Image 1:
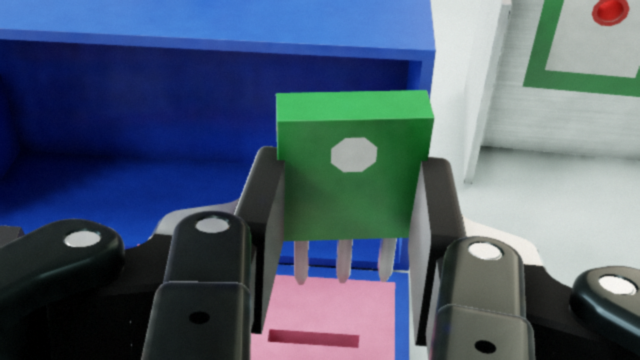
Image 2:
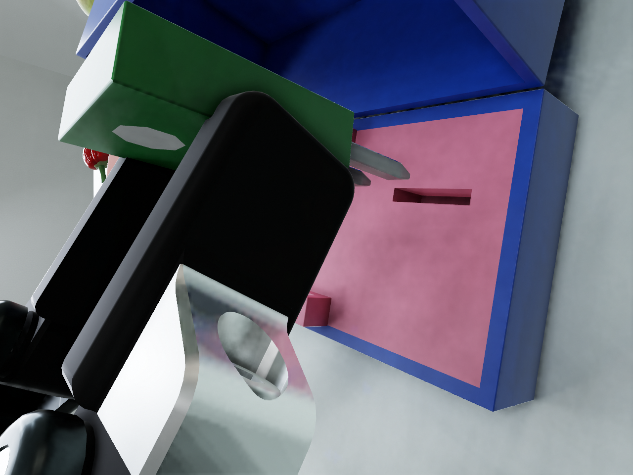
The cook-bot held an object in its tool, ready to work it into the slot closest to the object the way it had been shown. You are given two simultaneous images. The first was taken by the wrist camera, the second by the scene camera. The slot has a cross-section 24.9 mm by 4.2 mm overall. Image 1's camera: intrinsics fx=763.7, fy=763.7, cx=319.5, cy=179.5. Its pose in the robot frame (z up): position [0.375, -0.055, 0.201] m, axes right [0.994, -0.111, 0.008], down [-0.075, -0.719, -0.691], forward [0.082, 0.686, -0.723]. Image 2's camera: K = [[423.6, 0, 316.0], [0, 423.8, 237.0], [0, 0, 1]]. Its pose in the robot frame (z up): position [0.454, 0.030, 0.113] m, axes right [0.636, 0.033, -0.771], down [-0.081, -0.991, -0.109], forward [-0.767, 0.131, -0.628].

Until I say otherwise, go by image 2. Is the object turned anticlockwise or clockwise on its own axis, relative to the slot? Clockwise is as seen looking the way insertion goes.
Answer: Anticlockwise
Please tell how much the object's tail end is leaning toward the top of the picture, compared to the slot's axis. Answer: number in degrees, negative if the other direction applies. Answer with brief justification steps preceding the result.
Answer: Leading end at (369, 183)
50 mm back along its center line: (117, 95)
If it were straight, that would be at (113, 113)
The difference has a component of 18.9 px toward the top of the picture
At about 7.55 px/mm, that's 18.9 / 7.55 = 2.5 mm
Its tail end leans asin(2.5 / 50) = 3° that way, so its leading end points toward the bottom of the picture
=> 3
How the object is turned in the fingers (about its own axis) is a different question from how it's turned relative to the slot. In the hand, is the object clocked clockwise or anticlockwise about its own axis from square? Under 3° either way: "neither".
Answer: Anticlockwise
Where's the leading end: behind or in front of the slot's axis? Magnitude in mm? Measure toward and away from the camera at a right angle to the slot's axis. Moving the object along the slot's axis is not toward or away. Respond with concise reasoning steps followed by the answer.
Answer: Image 2: leading end at (369, 183), slot at (429, 195)
Image 1: leading end at (342, 282), slot at (313, 338)
Let g be the gap along the axis, d the offset away from image 2's camera, and s the offset downward in image 2
s ≈ 0.9 mm
In image 2 it looks 12.5 mm out along the axis: 0.61 g + 0.79 d - 0.01 s = 12.5
In image 1 it looks 6.8 mm across the axis (right is positive): -0.96 d - 0.26 s = 6.8
Solving: g = 30.0 mm, d = -7.3 mm
=> In front, 7.3 mm
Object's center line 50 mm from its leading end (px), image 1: (353, 120)
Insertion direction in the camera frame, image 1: [-0.01, 0.69, 0.72]
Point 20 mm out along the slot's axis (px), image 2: (377, 181)
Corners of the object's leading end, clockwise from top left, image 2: (334, 185), (411, 171), (410, 181), (333, 193)
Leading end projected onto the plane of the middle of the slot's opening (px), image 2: (450, 205)
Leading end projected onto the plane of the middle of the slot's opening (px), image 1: (339, 347)
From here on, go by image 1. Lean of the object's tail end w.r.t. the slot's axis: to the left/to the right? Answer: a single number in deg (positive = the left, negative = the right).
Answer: -1
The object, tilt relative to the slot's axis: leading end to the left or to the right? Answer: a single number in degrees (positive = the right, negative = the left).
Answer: -1
